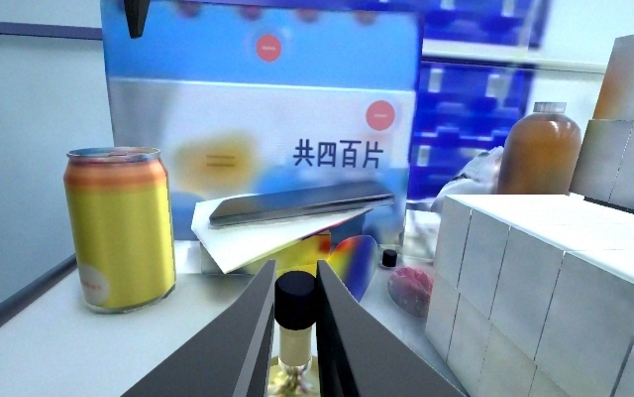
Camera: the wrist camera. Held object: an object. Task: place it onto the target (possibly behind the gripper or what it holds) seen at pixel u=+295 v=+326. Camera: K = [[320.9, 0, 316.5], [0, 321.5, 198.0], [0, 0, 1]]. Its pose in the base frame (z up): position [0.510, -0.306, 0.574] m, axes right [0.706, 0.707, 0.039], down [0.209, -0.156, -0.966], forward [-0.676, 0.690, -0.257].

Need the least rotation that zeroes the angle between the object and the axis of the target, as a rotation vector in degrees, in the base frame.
[-4, -5, 0]
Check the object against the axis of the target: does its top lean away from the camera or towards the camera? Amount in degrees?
Towards, 6 degrees
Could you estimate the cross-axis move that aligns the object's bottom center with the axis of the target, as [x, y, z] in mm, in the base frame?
[-0.6, 0.4, 0.0]
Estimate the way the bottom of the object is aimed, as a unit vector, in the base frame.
[-0.08, 0.07, -0.99]
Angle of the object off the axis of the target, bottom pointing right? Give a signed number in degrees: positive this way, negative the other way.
0
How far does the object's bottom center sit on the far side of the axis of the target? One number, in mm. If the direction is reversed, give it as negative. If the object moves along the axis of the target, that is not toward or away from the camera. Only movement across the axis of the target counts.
-1
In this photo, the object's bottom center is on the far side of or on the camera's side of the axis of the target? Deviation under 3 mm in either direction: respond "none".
none
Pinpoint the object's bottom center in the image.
(296, 315)
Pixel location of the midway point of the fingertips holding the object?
(296, 272)
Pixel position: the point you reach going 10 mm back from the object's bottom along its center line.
(297, 291)
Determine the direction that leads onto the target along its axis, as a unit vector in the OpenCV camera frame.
[-0.04, 0.97, 0.26]
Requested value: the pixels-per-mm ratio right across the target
2.8
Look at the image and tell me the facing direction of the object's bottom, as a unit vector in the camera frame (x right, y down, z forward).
[-0.05, 0.93, 0.36]
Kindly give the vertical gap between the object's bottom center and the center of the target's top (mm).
5 mm
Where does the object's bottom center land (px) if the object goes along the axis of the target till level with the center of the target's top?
(296, 328)
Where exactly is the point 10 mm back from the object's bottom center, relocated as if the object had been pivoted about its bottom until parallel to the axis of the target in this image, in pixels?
(297, 289)
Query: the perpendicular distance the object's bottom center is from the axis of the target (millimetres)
1 mm
